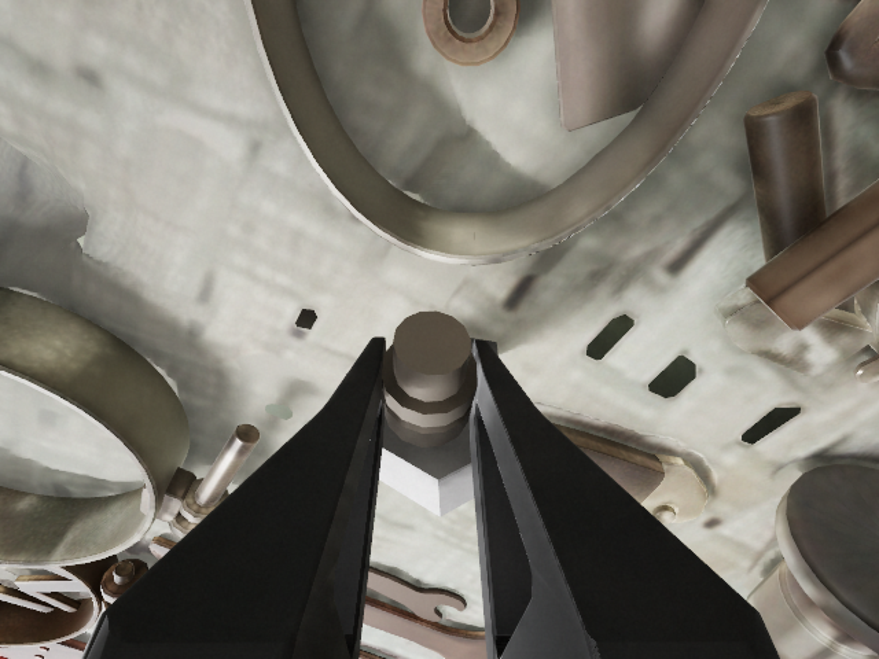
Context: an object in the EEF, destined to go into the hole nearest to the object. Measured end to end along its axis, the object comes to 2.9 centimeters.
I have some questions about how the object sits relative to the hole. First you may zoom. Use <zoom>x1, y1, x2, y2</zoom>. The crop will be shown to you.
<zoom>270, 220, 540, 490</zoom>
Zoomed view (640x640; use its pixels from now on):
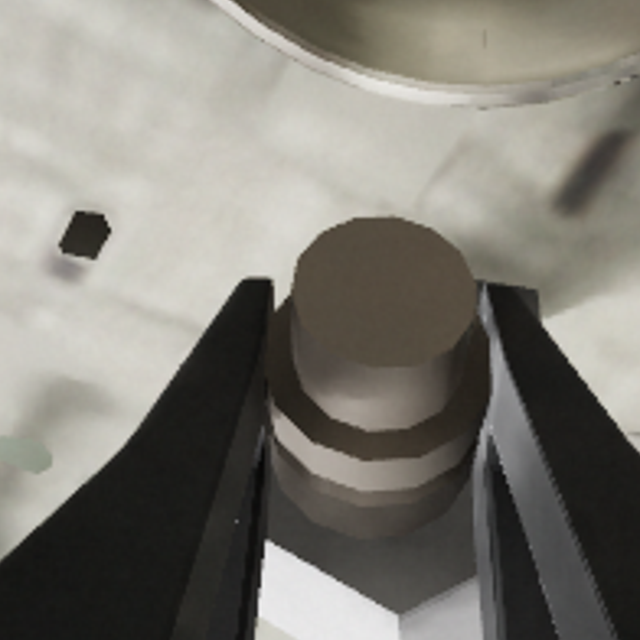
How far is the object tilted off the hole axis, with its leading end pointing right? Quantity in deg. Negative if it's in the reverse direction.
-5
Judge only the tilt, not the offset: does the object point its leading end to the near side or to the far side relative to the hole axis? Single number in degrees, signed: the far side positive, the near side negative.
6
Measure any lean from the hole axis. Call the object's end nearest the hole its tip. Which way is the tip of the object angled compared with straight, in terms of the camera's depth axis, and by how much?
Away from the camera, 6°
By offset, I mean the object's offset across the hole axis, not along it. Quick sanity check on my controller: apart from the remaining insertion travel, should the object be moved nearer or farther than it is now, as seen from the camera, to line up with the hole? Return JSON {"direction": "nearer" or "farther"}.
{"direction": "farther"}
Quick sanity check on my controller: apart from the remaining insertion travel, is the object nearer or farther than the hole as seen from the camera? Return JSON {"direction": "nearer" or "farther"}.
{"direction": "nearer"}
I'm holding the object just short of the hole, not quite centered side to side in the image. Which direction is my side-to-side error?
Leftward.
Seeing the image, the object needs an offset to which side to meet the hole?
The right
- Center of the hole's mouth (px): (403, 442)
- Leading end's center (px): (371, 441)
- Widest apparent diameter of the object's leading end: 205 px
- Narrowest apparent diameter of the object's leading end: 183 px
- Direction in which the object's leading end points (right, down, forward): [-0.07, 0.59, 0.81]
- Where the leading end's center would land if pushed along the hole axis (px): (373, 461)
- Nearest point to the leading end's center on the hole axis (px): (402, 422)
